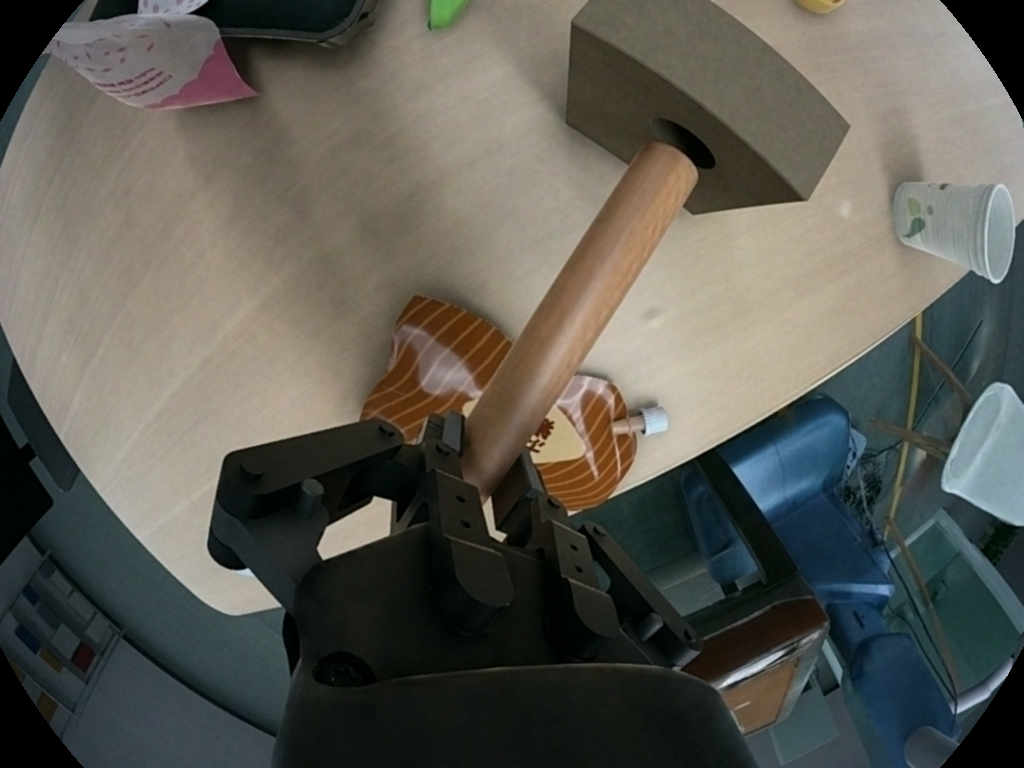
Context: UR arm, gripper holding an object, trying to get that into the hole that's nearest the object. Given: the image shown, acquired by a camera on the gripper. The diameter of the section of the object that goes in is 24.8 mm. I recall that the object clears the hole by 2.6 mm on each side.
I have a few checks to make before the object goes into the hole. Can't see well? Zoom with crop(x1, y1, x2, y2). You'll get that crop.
crop(460, 100, 730, 370)
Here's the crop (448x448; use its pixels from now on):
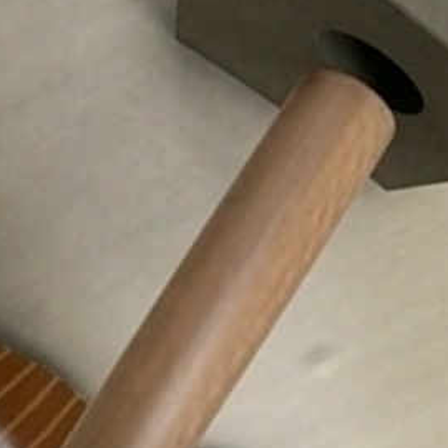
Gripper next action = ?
Tilt the object's back end 3° to the left and 8° further from the camera, pivoting on its leading end. Then push it straight in.
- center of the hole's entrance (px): (368,72)
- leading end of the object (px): (351,100)
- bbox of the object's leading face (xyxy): [305, 65, 397, 134]
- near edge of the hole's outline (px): (382,52)
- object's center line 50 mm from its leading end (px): (242,270)
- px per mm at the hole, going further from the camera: 1.5
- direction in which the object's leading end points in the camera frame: [0.53, -0.82, -0.21]
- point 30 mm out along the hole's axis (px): (299,168)
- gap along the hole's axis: 8.0 mm
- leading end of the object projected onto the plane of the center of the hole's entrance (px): (368,76)
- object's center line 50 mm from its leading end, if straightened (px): (231,266)
